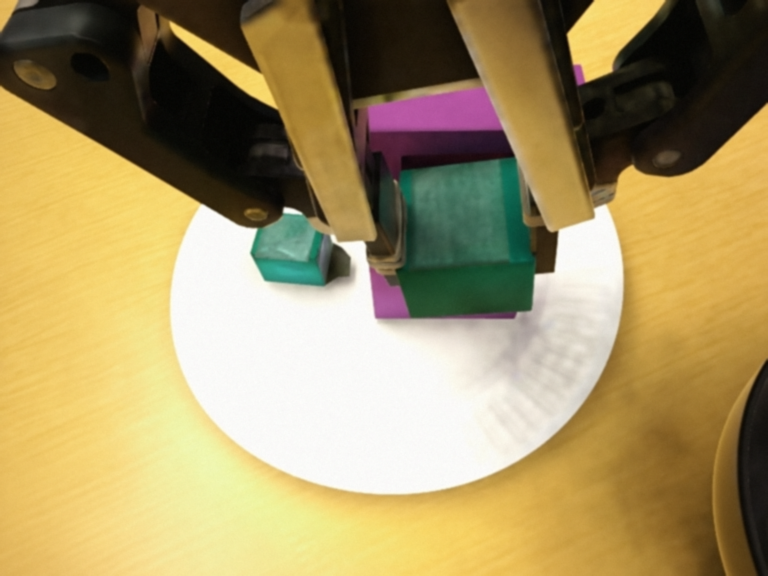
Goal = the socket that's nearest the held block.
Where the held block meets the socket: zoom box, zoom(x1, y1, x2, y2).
zoom(350, 80, 610, 340)
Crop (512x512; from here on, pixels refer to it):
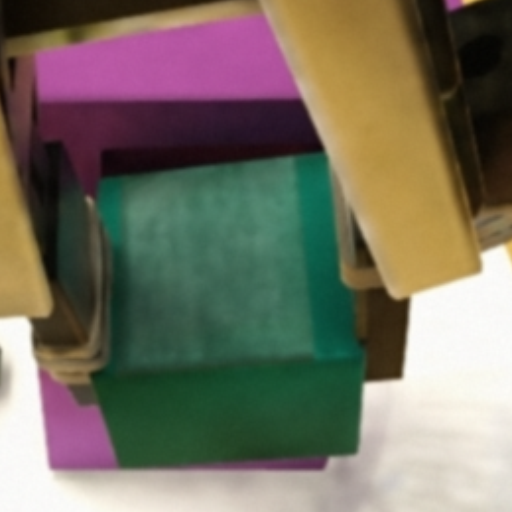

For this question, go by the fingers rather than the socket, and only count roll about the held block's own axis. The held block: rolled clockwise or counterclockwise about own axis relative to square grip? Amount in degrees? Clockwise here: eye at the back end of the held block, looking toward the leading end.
clockwise, 2 degrees

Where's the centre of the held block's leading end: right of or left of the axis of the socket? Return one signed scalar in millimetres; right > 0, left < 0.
-0.3

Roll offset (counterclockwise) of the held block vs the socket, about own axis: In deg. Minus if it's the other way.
10

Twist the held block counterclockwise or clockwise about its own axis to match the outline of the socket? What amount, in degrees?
clockwise, 10 degrees

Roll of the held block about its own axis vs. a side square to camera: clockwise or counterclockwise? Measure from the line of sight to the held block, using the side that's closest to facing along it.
counterclockwise

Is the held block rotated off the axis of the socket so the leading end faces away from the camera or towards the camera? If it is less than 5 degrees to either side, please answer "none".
none

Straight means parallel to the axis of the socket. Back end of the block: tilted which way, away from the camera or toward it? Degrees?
Toward the camera, 4°

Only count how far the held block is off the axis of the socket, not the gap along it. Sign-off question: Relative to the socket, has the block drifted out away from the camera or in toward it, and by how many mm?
In toward the camera, 1.7 mm

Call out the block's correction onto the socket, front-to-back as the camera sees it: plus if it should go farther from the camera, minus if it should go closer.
+1.7 mm

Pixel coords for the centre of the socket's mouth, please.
[223, 210]

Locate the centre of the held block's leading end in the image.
[222, 219]

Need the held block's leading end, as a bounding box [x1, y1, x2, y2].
[95, 143, 340, 283]

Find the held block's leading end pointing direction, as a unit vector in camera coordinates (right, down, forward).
[0.05, -0.84, 0.54]

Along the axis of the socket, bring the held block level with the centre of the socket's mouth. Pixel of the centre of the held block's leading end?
[221, 203]
